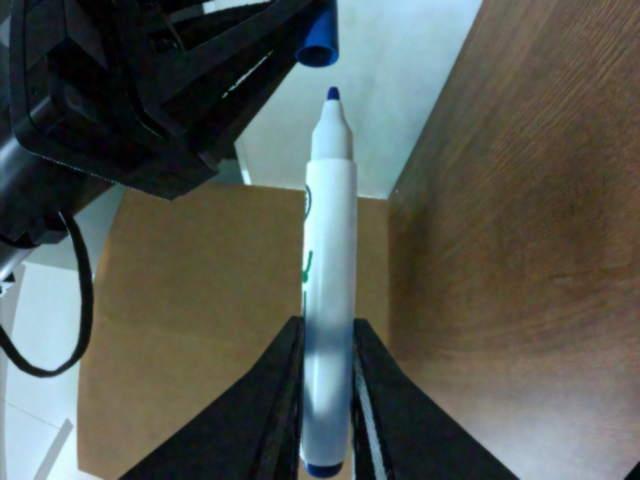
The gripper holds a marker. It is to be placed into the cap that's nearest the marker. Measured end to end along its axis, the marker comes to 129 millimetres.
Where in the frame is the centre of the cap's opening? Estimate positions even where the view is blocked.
(316, 56)
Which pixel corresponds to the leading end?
(333, 86)
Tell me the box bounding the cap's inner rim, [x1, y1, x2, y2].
[297, 45, 336, 66]
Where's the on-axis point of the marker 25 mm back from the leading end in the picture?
(332, 157)
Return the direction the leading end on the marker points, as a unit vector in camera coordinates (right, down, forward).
[0.03, -1.00, 0.05]
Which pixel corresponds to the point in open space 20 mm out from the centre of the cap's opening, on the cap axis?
(315, 105)
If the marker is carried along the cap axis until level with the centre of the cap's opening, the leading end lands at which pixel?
(333, 54)
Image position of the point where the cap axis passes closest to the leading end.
(316, 88)
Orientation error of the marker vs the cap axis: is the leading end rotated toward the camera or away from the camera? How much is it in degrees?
1° away
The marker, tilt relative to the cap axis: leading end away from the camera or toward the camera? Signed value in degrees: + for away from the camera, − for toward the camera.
1
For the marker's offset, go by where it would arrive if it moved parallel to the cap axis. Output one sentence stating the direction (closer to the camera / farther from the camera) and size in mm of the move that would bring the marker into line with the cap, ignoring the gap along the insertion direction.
Move it 1.7 mm farther from the camera.
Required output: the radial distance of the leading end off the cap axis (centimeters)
0.60
